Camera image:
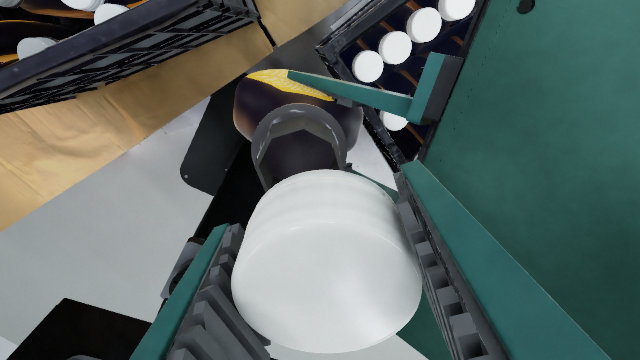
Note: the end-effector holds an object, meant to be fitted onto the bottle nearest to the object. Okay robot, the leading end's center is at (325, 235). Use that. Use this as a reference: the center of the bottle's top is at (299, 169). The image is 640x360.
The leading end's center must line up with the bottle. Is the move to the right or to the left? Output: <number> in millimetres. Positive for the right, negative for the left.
-5.5
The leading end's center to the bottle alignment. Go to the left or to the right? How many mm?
5.5 mm left
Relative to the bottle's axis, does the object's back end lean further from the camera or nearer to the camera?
further
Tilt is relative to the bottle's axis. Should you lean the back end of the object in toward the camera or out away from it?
toward
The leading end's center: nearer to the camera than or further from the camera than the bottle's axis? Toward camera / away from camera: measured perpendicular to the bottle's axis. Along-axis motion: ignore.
further
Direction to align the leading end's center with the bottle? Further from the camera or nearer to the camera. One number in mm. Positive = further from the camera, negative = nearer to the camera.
-3.4
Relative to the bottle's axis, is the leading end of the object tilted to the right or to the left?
right
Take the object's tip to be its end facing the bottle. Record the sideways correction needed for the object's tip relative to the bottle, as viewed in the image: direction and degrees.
Left, 6°
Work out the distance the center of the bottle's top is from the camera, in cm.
10.0 cm
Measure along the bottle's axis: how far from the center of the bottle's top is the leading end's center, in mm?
34.8 mm
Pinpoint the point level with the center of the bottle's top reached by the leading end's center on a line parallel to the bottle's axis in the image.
(316, 176)
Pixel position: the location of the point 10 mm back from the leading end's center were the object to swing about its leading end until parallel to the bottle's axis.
(330, 263)
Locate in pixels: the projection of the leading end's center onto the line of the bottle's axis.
(302, 226)
